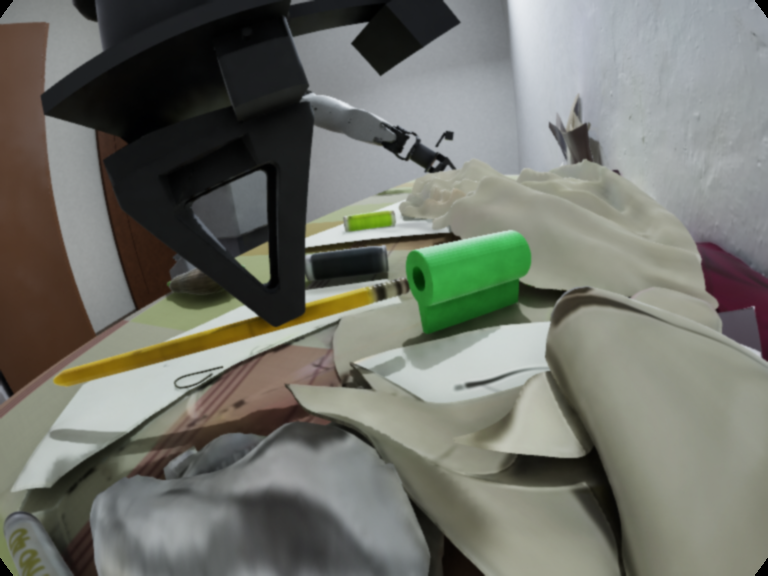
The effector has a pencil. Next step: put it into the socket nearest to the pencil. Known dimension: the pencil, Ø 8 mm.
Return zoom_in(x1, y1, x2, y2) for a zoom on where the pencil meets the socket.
zoom_in(310, 190, 450, 330)
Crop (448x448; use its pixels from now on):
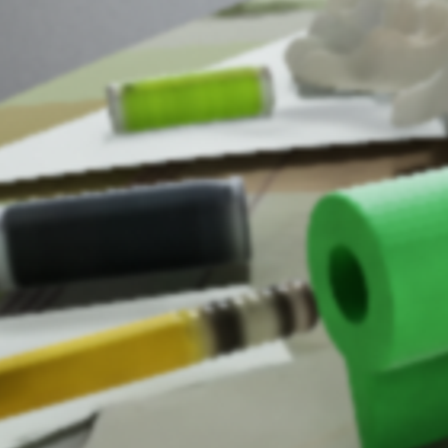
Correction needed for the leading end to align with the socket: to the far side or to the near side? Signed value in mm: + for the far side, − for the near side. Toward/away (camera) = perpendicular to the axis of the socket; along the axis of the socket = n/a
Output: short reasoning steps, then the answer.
Leading end at (307, 304), socket at (347, 284)
Gap along the axis ≈ 9.1 mm
Pushed straight in, it lands at (363, 289)
Its miss has a component of 13.8 px to the near side
Scale that way ≈ 2.9 px/mm
Offset = 13.8 / 2.9 = 4.8 mm
Final answer: 4.8
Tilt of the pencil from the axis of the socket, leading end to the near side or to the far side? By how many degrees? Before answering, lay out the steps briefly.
If it were straight, the pencil would be seen about 67° from end-on
It's seen about 68° from end-on
Its tail end leans 68 - 67 = 1° to the far side, so its leading end points to the near side
Final answer: near side, 1 deg
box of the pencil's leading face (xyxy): [295, 277, 320, 330]
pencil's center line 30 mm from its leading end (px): (106, 360)
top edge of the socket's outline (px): (337, 244)
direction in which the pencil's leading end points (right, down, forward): [0.92, -0.25, 0.31]
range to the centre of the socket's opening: 15.5 cm
